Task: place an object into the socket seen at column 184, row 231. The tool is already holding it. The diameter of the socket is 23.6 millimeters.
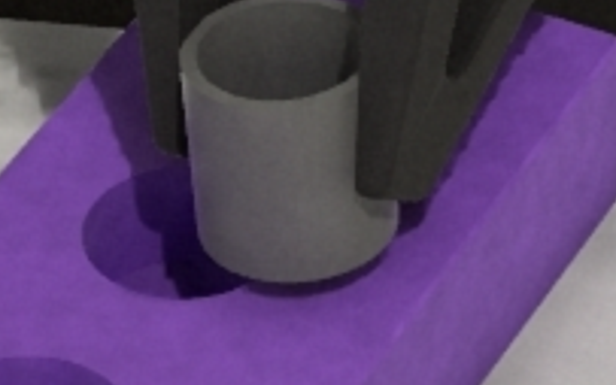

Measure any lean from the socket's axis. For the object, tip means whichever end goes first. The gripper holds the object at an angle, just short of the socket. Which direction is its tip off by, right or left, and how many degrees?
Right, 3.1 degrees
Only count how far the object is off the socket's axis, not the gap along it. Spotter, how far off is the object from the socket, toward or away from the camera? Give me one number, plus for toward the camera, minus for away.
+2.7 mm
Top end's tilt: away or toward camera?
away
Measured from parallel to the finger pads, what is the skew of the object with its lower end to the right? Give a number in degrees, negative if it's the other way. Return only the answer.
-0.3
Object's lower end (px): [298, 221]
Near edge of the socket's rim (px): [186, 299]
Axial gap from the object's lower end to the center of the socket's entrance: 3.2 mm
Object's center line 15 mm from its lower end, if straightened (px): [295, 120]
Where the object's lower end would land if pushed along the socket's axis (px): [298, 243]
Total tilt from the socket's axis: 4.8°
